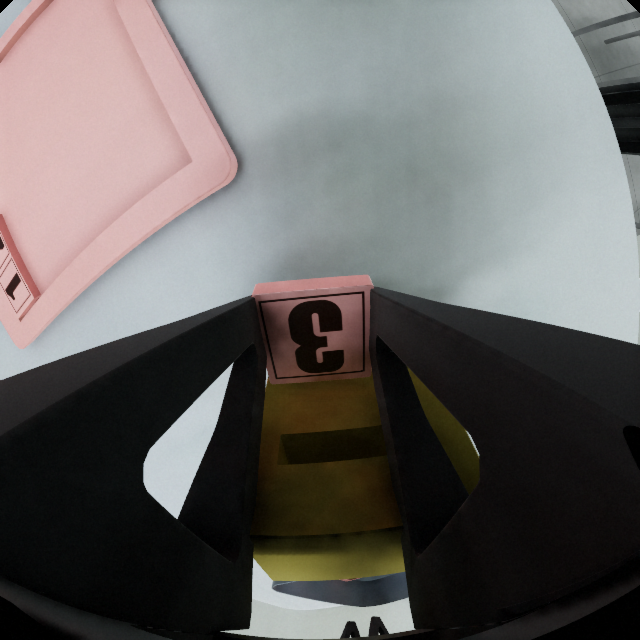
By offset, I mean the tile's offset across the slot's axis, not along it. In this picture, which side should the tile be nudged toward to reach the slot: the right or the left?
It should be nudged toward the right.
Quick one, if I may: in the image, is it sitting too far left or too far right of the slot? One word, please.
left
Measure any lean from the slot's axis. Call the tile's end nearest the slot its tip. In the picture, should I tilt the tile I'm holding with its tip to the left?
No
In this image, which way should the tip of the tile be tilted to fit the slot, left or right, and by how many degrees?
Right, 2 degrees
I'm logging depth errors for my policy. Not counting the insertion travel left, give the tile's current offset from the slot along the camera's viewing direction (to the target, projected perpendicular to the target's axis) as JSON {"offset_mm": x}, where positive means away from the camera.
{"offset_mm": 22}
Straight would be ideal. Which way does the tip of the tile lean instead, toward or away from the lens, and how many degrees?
Away from the lens, 8°
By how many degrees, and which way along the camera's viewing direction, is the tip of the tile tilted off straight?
8° away from the camera
